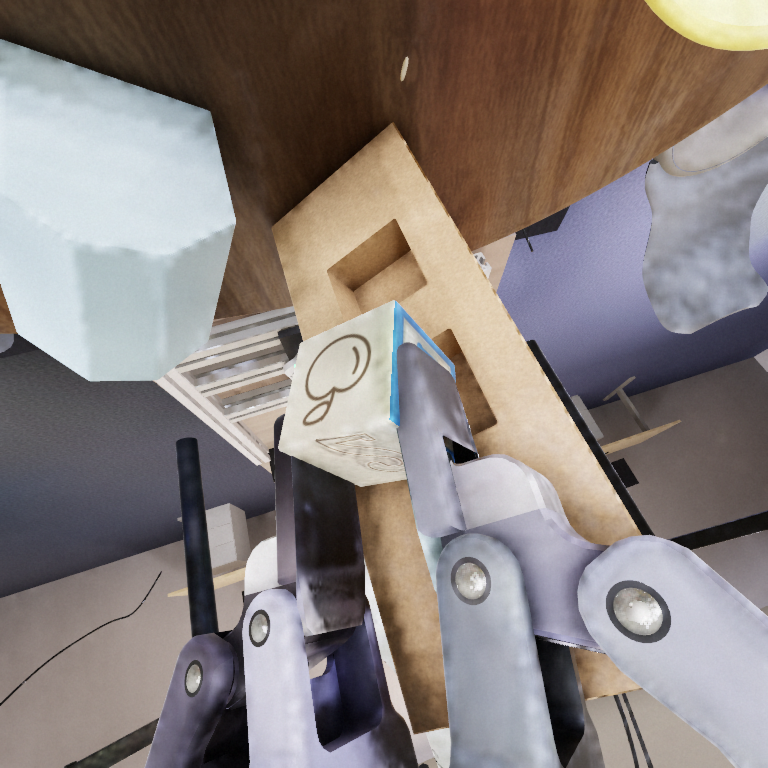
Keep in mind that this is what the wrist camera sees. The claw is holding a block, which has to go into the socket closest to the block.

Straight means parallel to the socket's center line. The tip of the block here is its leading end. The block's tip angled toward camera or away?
toward
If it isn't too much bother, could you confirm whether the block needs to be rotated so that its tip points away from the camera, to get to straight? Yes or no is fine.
Yes
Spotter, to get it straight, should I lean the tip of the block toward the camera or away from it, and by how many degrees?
Away from the camera, 12°
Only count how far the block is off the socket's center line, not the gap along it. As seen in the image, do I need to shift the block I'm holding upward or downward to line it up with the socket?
upward
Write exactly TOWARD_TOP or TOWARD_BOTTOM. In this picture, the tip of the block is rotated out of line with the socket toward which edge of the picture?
TOWARD_BOTTOM
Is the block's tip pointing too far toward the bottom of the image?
Yes
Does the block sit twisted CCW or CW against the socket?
It sits twisted 15° CW.
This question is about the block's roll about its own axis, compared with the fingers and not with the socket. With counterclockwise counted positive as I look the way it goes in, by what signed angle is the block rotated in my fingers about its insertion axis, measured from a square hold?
-10°
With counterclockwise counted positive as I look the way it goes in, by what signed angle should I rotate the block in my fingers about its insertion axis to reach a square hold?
10°
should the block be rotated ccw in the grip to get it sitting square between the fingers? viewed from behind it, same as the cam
yes
